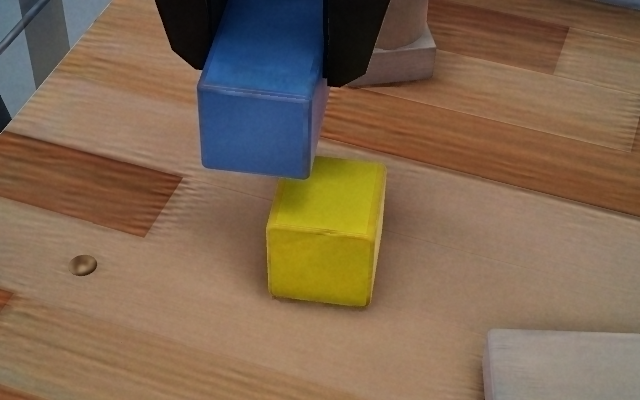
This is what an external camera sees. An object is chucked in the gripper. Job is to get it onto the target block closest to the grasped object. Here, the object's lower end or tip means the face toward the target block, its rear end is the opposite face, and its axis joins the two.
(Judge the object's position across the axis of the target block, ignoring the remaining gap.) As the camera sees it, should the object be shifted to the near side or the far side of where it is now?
the near side
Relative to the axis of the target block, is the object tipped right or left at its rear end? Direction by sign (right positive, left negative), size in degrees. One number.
1
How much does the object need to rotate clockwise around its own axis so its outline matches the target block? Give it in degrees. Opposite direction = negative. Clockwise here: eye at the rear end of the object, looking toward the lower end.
0
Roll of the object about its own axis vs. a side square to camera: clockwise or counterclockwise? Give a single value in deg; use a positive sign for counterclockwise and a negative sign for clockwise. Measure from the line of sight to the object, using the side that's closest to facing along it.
-11
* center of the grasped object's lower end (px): (275, 103)
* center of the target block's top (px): (328, 192)
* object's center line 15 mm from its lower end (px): (274, 61)
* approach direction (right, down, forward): [-0.01, 0.71, 0.71]
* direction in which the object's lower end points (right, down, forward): [-0.02, 0.71, 0.70]
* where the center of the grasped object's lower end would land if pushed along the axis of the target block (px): (275, 136)
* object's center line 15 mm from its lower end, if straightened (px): (274, 61)
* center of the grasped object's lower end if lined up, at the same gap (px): (328, 160)
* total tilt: 1 degree
